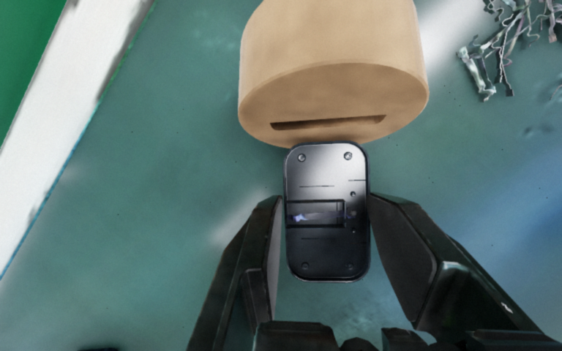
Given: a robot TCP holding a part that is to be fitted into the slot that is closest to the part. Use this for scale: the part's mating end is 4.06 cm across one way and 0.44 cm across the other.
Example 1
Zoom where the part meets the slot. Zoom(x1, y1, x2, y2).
zoom(160, 1, 510, 351)
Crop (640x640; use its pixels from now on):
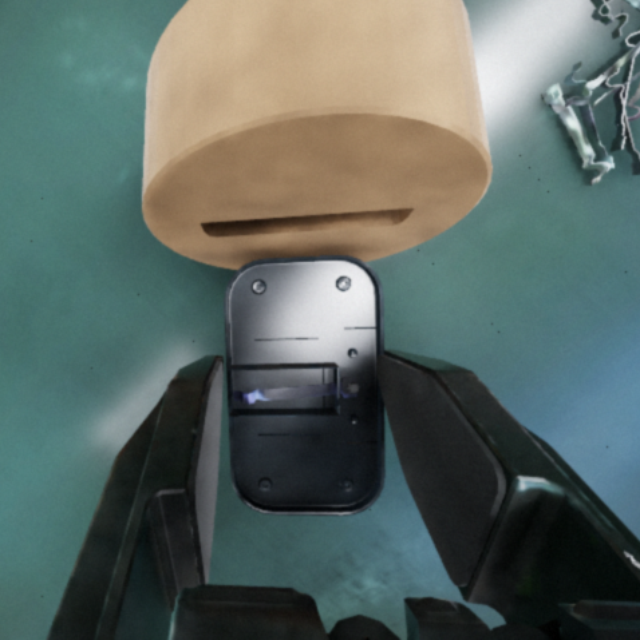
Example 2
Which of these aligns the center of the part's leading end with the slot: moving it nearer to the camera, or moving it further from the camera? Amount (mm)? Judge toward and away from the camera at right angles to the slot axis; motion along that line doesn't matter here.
Nearer, 16.1 mm
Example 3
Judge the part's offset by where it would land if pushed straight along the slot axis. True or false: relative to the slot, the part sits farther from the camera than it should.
True
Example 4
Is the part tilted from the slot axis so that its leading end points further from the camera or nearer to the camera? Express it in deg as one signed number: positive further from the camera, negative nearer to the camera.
-16
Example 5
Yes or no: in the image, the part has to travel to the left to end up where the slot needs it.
No
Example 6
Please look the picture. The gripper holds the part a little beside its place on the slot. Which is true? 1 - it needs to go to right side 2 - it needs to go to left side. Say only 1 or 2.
1
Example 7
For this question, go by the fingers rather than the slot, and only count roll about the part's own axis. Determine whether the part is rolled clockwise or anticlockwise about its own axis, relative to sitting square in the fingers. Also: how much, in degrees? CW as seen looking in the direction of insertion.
0°
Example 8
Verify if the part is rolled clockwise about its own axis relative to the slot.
Yes
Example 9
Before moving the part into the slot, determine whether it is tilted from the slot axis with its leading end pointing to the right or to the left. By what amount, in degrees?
Right, 1°
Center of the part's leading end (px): (300, 257)
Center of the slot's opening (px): (302, 224)
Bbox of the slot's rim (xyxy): [202, 208, 414, 236]
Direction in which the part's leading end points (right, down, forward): [-0.04, -1.00, -0.08]
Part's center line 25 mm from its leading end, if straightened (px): (304, 352)
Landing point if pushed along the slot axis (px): (300, 250)
